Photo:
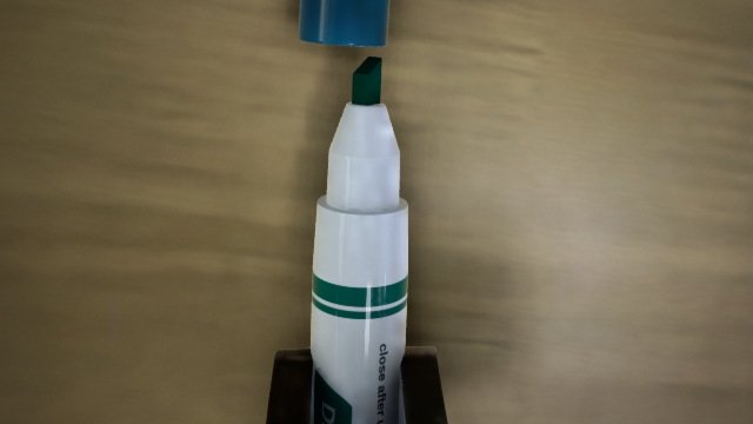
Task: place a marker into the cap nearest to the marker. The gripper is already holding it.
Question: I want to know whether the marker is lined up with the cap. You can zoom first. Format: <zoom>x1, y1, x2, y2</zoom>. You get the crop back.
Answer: <zoom>300, 0, 510, 210</zoom>
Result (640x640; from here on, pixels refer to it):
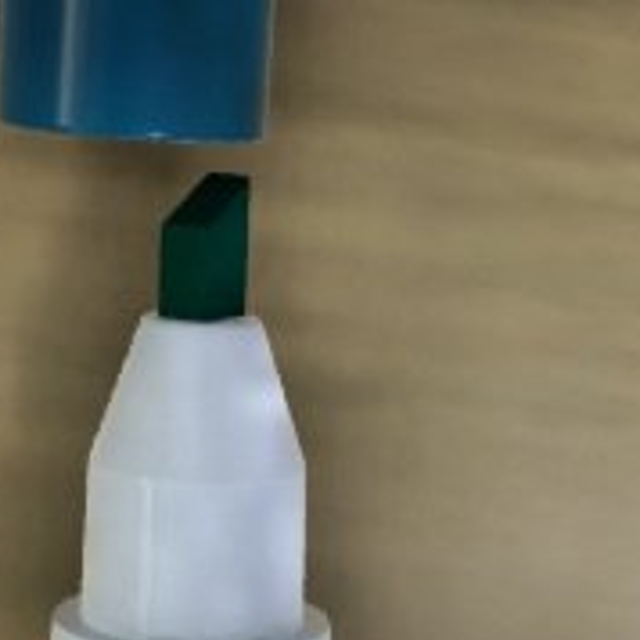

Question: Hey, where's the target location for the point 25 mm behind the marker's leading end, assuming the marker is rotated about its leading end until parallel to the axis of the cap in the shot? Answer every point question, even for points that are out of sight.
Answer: [186, 620]

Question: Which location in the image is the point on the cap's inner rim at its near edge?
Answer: [127, 138]

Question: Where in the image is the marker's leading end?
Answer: [215, 174]

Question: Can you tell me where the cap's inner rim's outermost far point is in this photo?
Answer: [133, 125]

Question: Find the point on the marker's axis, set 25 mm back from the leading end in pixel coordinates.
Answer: [200, 621]

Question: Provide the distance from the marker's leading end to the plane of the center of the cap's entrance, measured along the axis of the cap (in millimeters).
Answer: 2 mm

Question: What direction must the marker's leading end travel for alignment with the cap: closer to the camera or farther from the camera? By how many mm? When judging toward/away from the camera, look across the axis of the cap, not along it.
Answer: Unclear from this view: probably between 1 mm closer and 14 mm farther. A closer look or another angle would help.

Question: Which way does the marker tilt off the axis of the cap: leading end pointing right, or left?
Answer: Left

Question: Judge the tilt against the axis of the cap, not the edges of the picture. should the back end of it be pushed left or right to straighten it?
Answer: left

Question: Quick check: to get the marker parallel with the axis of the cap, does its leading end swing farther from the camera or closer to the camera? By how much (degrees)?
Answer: 0°
